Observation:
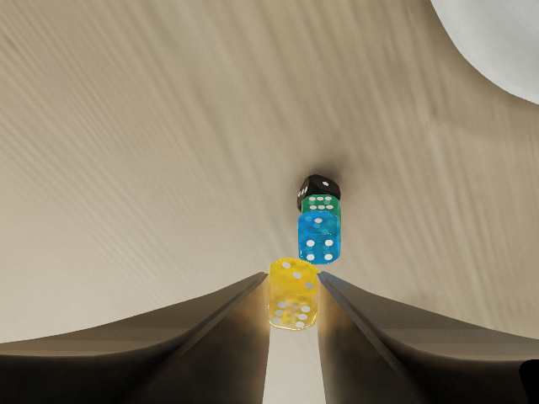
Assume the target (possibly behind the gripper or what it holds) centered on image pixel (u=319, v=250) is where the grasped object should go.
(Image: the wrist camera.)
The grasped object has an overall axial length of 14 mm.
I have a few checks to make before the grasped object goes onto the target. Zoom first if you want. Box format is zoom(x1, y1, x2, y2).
zoom(200, 140, 400, 340)
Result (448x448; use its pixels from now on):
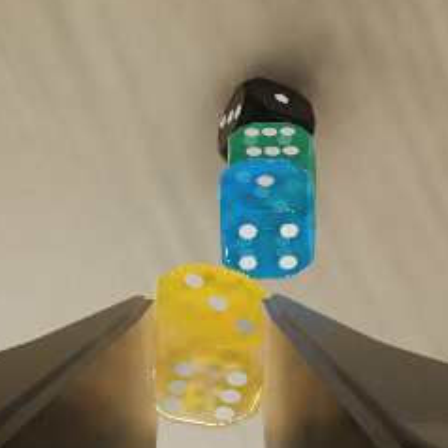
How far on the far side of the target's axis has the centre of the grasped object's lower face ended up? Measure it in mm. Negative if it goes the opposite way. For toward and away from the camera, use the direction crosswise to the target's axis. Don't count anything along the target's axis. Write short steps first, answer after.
Leading end at [204, 303], target at [268, 247]
Gap along the axis ≈ 17.9 mm
Pushed straight on, it lands at [203, 216]
Its miss has a component of 34.4 px towards the camera
Scale that way ≈ 5.42 px/mm
Offset = 34.4 / 5.42 = 6.3 mm
=> -6.3
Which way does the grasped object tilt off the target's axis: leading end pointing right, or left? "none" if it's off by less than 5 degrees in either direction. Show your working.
Leading end at [204, 303]
10 mm back along its center line: [204, 364]
If it were straight, that would be at [205, 363]
The difference has a component of 1.2 px left
At about 8.65 px/mm, that's 1.2 / 8.65 = 0.1 mm
Its tail end leans asin(0.1 / 10) = 1° that way, so its leading end points right
=> none
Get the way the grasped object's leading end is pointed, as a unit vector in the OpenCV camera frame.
[0.05, -0.54, 0.84]
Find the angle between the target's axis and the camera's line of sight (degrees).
40 degrees
